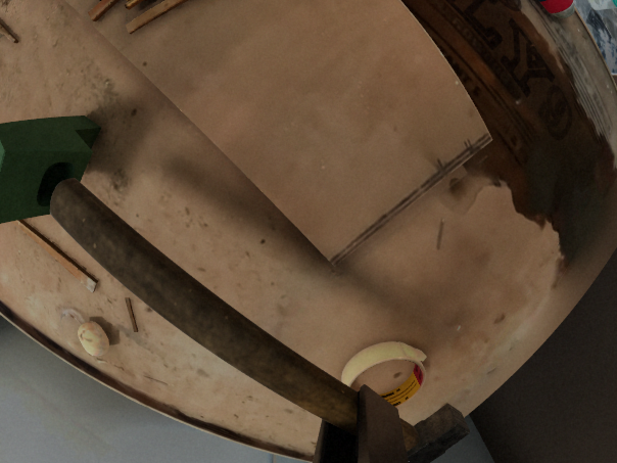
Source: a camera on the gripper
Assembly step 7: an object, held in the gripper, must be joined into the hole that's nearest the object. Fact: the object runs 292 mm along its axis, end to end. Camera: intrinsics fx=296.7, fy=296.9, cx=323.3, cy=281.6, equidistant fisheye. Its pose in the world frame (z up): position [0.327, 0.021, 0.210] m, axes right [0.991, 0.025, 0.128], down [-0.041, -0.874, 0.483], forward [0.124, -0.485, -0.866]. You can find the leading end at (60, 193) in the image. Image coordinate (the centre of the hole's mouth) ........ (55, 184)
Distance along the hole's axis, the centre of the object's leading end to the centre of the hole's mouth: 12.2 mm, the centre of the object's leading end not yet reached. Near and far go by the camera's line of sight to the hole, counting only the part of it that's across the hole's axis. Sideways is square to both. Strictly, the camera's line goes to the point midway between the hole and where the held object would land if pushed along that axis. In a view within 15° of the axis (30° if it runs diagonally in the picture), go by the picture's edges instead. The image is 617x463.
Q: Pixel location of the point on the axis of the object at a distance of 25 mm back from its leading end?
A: (85, 218)
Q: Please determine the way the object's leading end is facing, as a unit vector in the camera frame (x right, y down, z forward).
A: [-0.76, -0.60, -0.26]
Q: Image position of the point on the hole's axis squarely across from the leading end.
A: (63, 196)
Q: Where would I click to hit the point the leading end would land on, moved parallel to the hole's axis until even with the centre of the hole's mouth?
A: (52, 182)
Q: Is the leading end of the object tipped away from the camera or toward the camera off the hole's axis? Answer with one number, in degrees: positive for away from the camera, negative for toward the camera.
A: -7
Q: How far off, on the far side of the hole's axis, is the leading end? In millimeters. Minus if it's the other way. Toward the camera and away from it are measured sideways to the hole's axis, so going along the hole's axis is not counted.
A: -4
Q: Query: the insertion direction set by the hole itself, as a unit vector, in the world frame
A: [-0.72, 0.61, -0.34]
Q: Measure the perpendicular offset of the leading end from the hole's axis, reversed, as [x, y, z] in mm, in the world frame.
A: [-0.3, -2.1, -3.0]
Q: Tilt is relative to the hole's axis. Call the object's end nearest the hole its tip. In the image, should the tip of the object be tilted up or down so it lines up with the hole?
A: up
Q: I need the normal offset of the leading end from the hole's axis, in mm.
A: 4
